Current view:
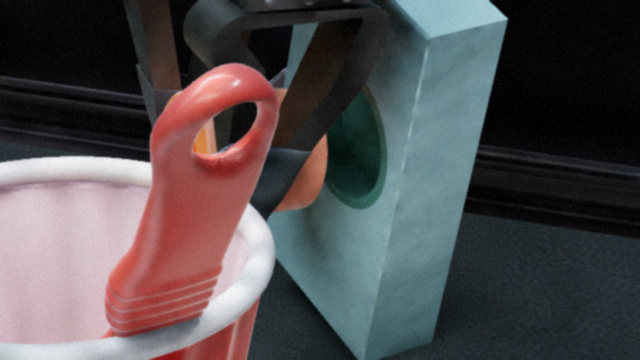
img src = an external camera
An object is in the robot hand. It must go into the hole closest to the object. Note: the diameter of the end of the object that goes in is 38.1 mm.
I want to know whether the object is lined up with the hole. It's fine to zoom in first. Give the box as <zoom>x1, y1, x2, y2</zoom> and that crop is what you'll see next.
<zoom>190, 0, 490, 300</zoom>
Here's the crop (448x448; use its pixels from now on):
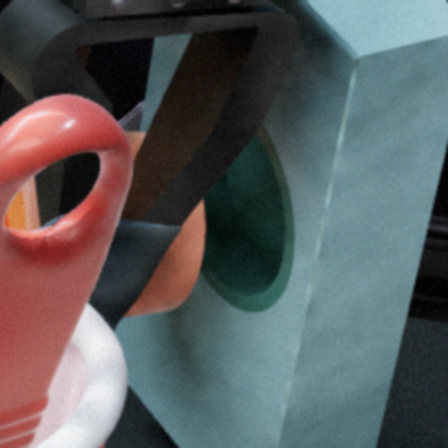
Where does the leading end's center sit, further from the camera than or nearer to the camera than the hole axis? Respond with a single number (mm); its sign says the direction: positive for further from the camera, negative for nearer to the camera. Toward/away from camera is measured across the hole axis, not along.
6
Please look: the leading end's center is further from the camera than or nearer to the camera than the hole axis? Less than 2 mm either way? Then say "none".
further
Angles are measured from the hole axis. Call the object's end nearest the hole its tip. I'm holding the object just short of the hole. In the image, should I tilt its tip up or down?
Up
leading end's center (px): (164, 222)
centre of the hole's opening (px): (229, 197)
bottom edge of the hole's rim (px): (255, 295)
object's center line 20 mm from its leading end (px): (76, 225)
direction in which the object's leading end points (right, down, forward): [0.88, -0.03, 0.48]
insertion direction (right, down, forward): [0.85, -0.23, 0.47]
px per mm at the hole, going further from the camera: 2.4
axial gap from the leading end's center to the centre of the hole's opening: 13 mm
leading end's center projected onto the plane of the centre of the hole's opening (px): (216, 209)
